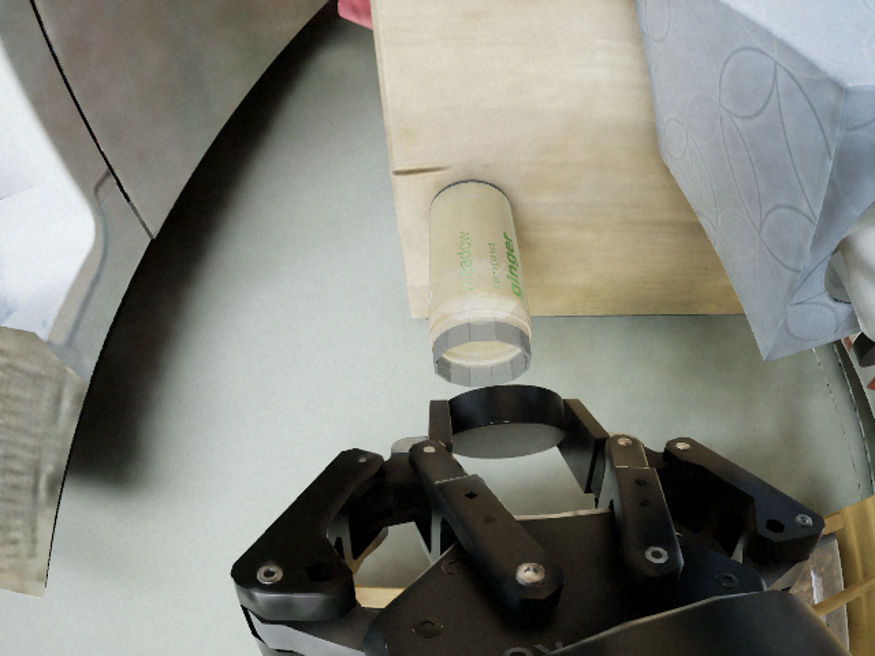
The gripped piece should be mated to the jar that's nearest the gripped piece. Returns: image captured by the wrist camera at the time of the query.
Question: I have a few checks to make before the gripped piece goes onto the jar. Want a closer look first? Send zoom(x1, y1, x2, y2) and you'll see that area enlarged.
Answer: zoom(390, 280, 590, 480)
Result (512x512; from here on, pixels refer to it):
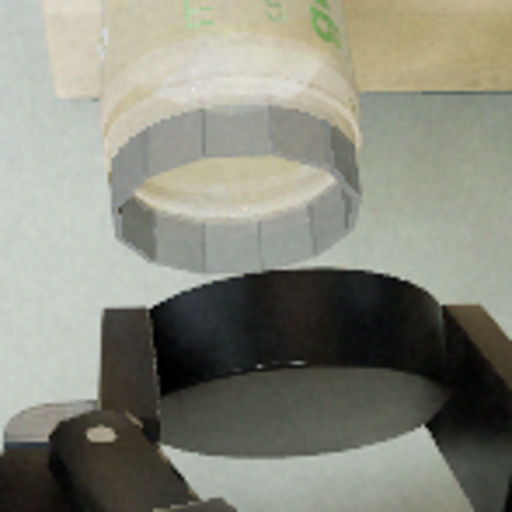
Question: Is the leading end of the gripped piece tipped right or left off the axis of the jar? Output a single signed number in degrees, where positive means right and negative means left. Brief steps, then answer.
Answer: Leading end at (287, 332)
10 mm back along its center line: (291, 392)
If it were straight, that would be at (291, 392)
The difference has a component of 0.0 px left
At about 6.51 px/mm, that's 0.0 / 6.51 = 0.0 mm
Its rear end leans asin(0.0 / 10) = 0° that way
Answer: 0
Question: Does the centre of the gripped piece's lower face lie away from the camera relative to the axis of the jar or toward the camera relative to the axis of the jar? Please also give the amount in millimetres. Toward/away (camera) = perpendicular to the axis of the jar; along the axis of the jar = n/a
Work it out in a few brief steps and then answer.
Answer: Leading end at (287, 332), jar at (236, 219)
Gap along the axis ≈ 22.2 mm
Pushed straight on, it lands at (278, 209)
Its miss has a component of 6.8 px toward the camera
Scale that way ≈ 2.93 px/mm
Offset = 6.8 / 2.93 = 2.3 mm
Answer: 2.3 mm toward
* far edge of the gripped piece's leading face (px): (288, 382)
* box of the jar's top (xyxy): [112, 151, 361, 274]
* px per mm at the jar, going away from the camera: 2.9
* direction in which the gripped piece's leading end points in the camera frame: [0.00, -0.85, 0.53]
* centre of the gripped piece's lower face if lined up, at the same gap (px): (243, 341)
